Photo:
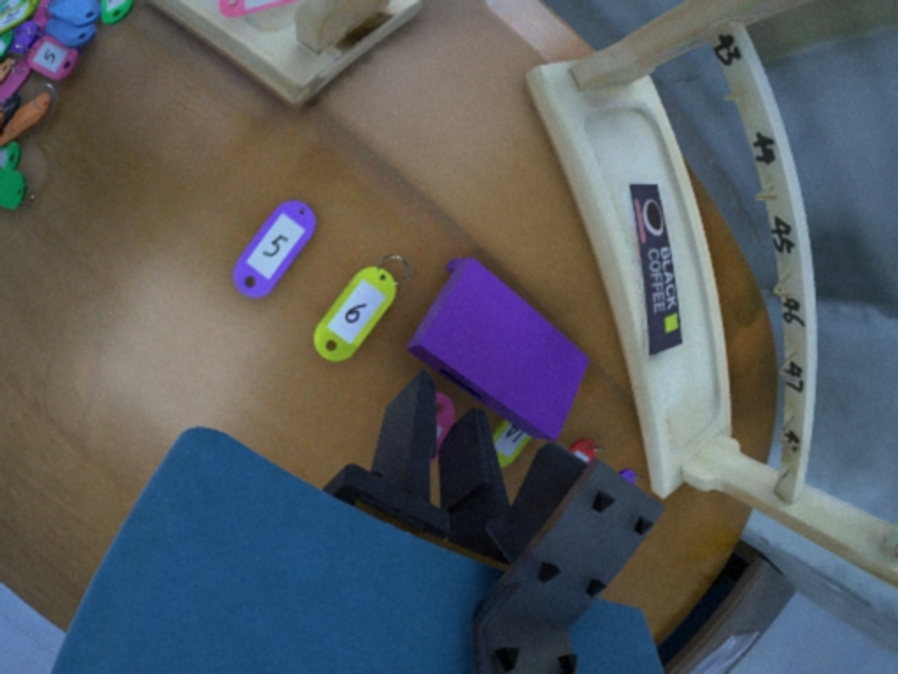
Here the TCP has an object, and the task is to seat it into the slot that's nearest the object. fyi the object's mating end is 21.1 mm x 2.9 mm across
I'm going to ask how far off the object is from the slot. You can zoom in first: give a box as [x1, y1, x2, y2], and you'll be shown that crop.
[320, 290, 500, 470]
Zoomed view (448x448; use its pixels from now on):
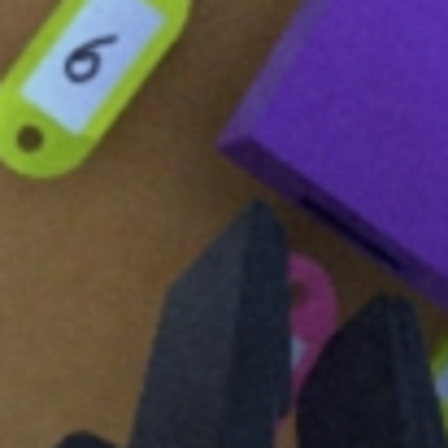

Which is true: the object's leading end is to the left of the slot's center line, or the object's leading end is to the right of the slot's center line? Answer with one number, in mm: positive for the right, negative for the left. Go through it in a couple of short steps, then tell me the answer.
Leading end at [310, 260], slot at [353, 234]
Gap along the axis ≈ 6.5 mm
Pushed straight in, it lands at [328, 227]
Its miss has a component of 24.9 px to the left
Scale that way ≈ 6.04 px/mm
Offset = 24.9 / 6.04 = 4.1 mm
=> -4.1

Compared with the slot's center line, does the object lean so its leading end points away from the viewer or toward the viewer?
toward

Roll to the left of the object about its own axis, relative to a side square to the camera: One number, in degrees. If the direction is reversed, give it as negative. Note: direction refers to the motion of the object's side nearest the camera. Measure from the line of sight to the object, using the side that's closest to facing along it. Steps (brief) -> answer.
Across its leading end, its midline runs from [288, 244] to [331, 276]
Square to the camera, that would run from [282, 245] to [338, 276]
So it's rolled about 34° to the right
=> -34

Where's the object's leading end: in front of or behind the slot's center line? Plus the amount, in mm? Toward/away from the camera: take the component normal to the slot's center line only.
Can't tell exactly from this view: probably between 2.0 mm in front and 9.0 mm behind. A closer look or another angle would help.
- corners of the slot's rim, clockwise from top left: [294, 197], [305, 195], [410, 270], [397, 270]
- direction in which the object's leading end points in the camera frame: [0.48, -0.82, 0.31]
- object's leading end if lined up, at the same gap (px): [334, 268]
